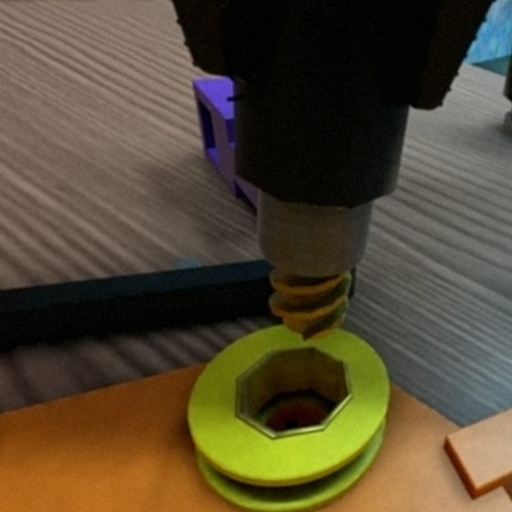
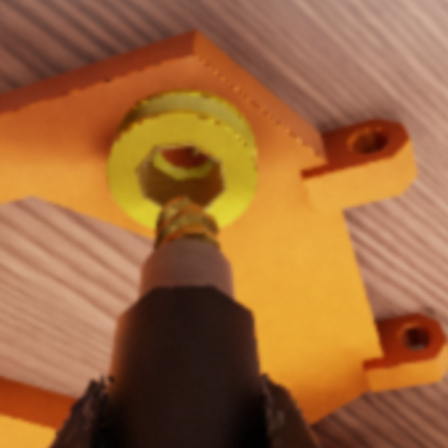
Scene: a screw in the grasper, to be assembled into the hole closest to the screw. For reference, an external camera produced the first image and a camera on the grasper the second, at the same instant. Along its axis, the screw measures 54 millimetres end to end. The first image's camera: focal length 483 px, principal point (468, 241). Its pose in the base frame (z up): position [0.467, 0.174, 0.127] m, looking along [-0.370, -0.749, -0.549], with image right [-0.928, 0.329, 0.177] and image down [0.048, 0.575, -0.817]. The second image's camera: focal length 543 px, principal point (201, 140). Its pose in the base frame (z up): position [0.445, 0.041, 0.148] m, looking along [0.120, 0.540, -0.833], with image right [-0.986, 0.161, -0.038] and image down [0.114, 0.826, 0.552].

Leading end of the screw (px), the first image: (308, 319)
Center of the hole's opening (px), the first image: (295, 386)
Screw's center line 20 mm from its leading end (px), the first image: (316, 218)
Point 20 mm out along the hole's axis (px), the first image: (292, 304)
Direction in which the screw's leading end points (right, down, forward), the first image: [-0.23, 0.83, 0.50]
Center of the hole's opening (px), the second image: (181, 180)
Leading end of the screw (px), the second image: (187, 217)
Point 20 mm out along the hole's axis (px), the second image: (174, 244)
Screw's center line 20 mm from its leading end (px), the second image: (186, 294)
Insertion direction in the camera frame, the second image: [0.04, -0.55, 0.83]
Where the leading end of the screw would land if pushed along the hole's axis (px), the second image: (191, 173)
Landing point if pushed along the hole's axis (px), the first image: (308, 376)
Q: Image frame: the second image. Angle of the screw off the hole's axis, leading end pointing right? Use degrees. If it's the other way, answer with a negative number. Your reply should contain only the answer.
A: -3.1
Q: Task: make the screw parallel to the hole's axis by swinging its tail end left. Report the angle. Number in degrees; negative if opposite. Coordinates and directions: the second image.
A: +3.1
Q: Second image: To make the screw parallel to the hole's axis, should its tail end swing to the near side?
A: No
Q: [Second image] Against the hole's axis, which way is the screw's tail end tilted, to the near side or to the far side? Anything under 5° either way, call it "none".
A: none
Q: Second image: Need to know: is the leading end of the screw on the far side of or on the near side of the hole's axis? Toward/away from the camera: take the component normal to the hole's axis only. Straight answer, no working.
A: Near side
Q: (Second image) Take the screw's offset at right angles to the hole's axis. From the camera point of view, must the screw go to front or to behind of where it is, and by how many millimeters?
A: To behind, 2.4 mm
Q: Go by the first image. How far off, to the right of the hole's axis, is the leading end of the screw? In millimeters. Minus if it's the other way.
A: +2.4
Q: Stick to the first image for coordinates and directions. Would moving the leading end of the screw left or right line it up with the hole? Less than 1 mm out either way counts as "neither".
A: Left
